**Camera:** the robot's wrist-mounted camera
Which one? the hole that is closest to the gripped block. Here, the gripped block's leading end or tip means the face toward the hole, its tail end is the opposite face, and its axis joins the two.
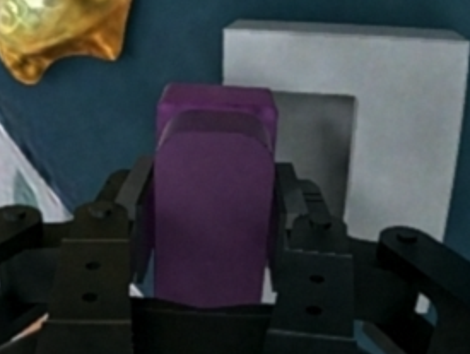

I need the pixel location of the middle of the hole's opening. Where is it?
[301, 188]
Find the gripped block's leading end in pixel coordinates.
[214, 184]
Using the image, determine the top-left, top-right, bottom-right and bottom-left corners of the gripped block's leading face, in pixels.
[165, 82], [273, 87], [257, 271], [163, 266]
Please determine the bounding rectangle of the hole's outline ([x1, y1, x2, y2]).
[249, 89, 359, 274]
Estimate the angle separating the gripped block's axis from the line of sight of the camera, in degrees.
25°
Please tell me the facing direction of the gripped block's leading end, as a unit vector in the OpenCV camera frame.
[0.02, -0.23, 0.97]
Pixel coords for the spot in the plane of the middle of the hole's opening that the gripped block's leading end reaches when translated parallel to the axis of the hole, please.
[222, 169]
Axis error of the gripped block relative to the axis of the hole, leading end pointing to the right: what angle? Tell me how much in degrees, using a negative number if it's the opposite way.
-11
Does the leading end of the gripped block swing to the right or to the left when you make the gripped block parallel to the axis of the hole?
Right
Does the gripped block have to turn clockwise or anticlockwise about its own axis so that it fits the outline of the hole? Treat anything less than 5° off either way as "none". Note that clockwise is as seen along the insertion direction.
none
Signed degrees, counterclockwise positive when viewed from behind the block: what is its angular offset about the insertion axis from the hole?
-2
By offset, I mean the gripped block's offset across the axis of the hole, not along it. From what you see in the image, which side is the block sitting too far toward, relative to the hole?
The left
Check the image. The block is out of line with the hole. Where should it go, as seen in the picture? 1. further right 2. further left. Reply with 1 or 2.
1
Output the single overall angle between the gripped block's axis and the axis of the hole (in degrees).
11°
